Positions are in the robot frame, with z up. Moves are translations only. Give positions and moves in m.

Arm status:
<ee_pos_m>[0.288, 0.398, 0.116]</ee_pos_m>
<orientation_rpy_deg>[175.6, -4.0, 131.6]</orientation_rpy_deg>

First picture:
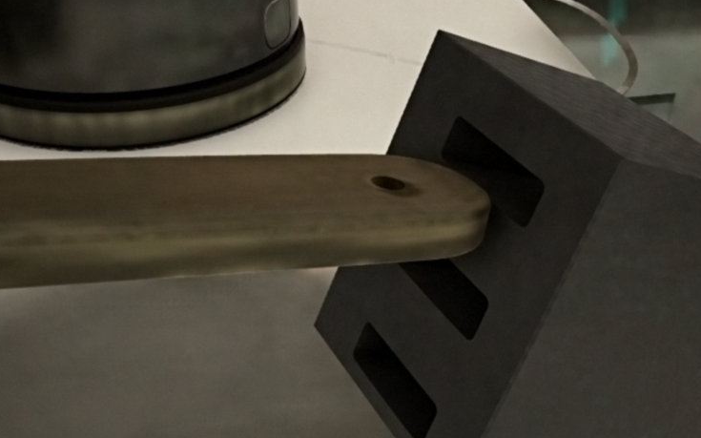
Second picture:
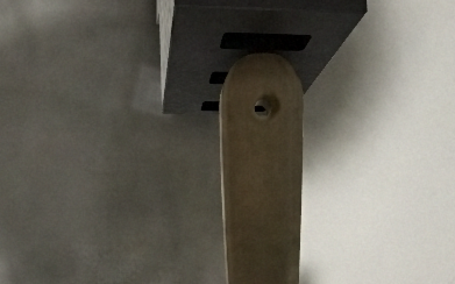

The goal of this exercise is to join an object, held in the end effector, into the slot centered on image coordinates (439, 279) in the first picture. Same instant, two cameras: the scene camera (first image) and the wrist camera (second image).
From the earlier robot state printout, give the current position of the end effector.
[0.288, 0.398, 0.116]
